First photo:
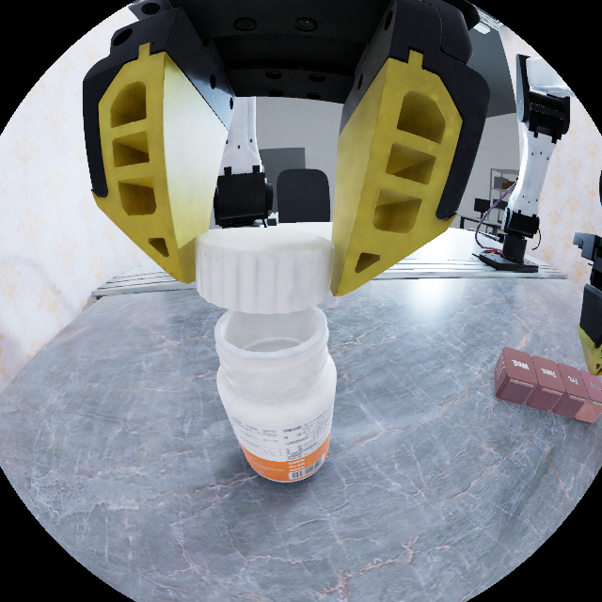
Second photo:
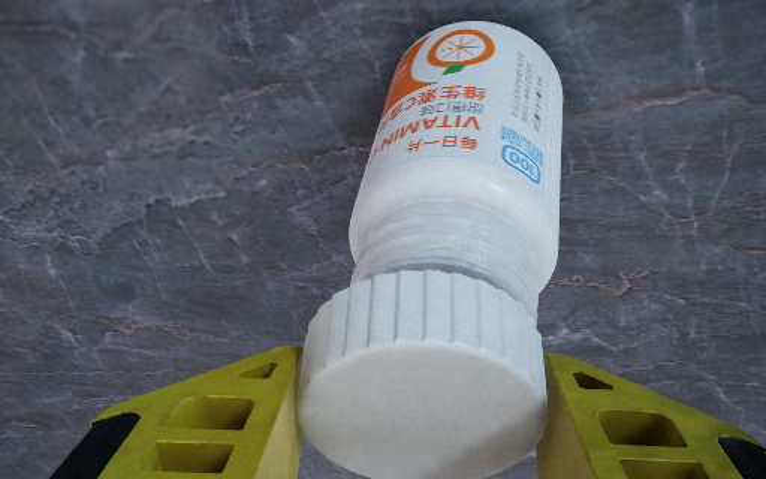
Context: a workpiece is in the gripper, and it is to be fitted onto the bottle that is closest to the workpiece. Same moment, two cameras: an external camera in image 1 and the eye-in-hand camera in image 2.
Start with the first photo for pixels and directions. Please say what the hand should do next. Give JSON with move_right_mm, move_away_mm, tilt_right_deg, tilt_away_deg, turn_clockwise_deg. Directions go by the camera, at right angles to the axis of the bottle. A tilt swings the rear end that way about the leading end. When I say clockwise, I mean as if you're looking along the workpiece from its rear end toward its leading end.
{"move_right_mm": 0.8, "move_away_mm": -5.7, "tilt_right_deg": -7, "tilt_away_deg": 0, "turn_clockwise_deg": 0}
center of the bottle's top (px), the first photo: (269, 321)
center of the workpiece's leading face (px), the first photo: (263, 282)
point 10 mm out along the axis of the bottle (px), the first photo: (266, 291)
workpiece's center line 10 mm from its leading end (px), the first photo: (264, 251)
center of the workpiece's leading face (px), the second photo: (422, 352)
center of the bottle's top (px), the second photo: (438, 326)
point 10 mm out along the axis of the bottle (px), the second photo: (431, 369)
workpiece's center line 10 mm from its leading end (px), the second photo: (422, 398)
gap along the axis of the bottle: 11 mm
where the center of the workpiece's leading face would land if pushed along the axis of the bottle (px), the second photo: (430, 306)
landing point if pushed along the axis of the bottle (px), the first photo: (266, 312)

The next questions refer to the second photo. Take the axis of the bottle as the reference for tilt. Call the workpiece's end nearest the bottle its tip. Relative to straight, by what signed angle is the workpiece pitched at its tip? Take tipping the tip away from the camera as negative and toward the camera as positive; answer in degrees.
-2°

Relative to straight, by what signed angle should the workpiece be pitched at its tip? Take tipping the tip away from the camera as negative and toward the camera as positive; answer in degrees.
+2°
